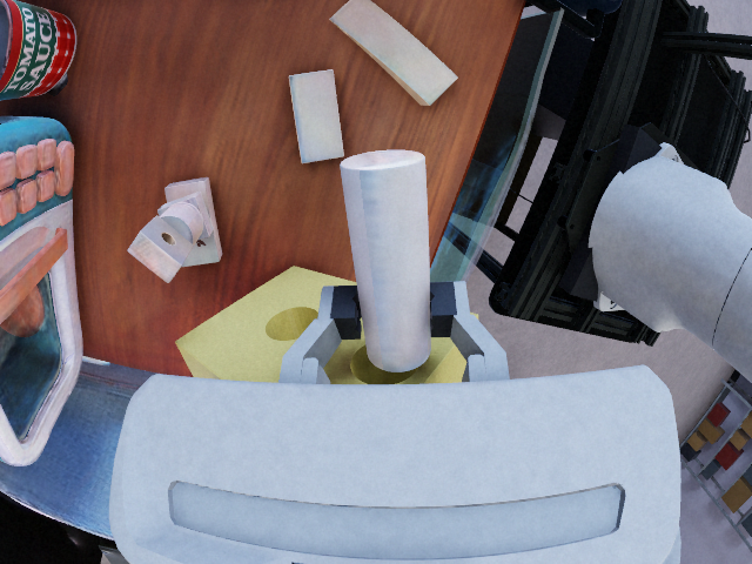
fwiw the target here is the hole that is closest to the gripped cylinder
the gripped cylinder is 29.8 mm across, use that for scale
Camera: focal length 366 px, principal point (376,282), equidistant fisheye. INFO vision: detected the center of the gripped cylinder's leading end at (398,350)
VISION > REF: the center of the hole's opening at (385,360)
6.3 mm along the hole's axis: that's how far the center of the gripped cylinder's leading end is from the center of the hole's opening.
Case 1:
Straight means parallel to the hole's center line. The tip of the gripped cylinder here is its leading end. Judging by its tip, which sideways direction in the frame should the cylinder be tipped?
Right
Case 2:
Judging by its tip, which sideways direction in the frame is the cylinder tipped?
Left
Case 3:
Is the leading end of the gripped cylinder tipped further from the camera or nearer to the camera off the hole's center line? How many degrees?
further, 2°
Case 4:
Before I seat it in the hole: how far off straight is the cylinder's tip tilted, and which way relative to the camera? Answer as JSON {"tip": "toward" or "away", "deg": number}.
{"tip": "away", "deg": 2}
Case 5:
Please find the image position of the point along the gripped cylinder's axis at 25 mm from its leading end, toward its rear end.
(395,306)
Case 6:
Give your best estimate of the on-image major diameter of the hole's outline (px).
70 px
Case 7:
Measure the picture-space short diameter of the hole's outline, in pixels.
46 px
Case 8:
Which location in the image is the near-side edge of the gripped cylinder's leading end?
(402,372)
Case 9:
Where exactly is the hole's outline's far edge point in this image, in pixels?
(382,339)
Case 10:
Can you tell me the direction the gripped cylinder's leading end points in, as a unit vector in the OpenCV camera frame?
[0.10, 0.85, 0.52]
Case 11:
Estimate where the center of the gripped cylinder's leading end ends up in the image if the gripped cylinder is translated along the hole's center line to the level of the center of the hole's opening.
(400,359)
